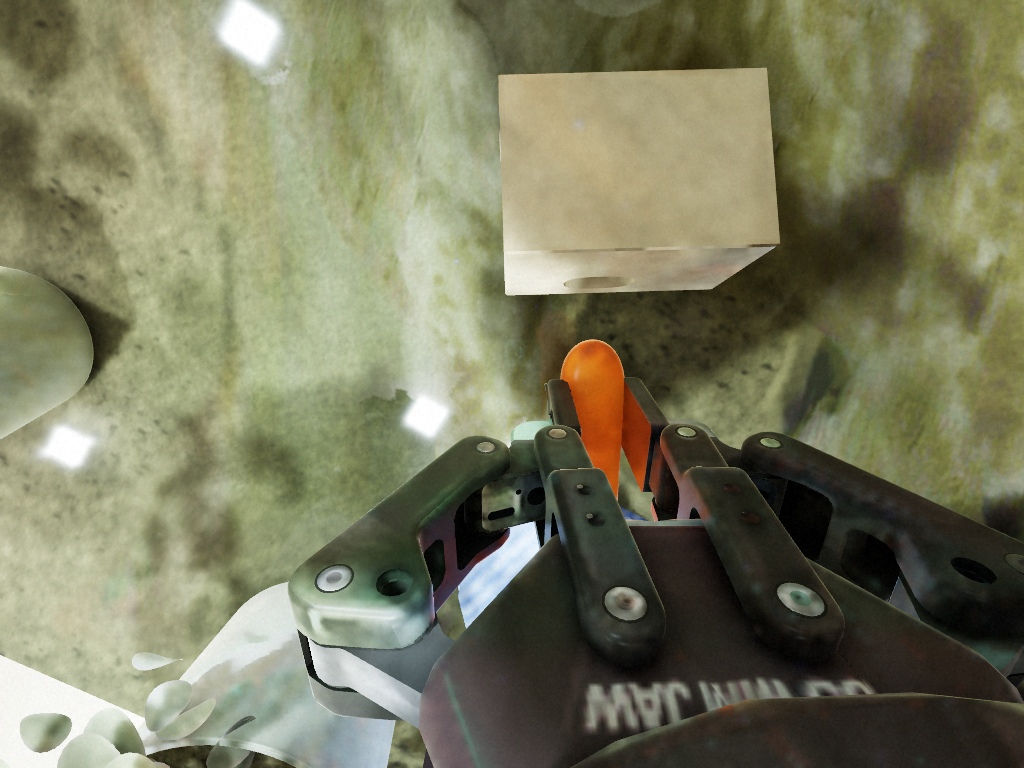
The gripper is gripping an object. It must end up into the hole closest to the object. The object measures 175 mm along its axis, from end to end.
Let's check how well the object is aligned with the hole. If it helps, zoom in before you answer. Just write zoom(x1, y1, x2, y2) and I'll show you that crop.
zoom(430, 240, 690, 500)
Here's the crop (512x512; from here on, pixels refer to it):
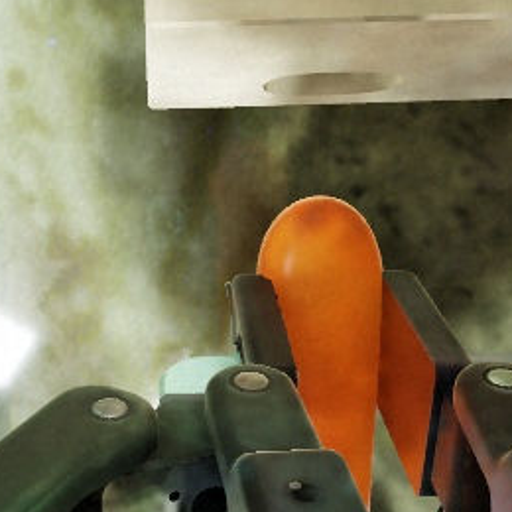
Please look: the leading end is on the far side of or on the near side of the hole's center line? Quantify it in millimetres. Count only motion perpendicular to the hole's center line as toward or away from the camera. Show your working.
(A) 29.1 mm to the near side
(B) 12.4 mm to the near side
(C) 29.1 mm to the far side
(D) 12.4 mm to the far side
Leading end at (318, 196), hole at (332, 84)
Gap along the axis ≈ 15.9 mm
Pushed straight in, it lands at (314, 105)
Its miss has a component of 19.4 px to the far side
Scale that way ≈ 1.56 px/mm
Offset = 19.4 / 1.56 = 12.4 mm
Answer: D
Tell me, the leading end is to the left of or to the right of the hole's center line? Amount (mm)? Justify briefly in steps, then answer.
Leading end at (318, 196), hole at (332, 84)
Gap along the axis ≈ 15.9 mm
Pushed straight in, it lands at (314, 105)
Its miss has a component of 19.2 px left
Scale that way ≈ 6.1 px/mm
Offset = 19.2 / 6.1 = 3.1 mm
Answer: Left, 3.1 mm
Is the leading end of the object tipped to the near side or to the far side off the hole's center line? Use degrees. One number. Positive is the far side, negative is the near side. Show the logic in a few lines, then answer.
If it were straight, the object would be seen about 81° from end-on
It's seen about 86° from end-on
Its tail end leans 86 - 81 = 5° to the far side, so its leading end points to the near side
Answer: -5
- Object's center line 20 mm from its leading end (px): (322, 312)
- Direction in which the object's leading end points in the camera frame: [-0.04, -1.00, -0.01]
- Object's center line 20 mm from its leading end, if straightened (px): (323, 312)
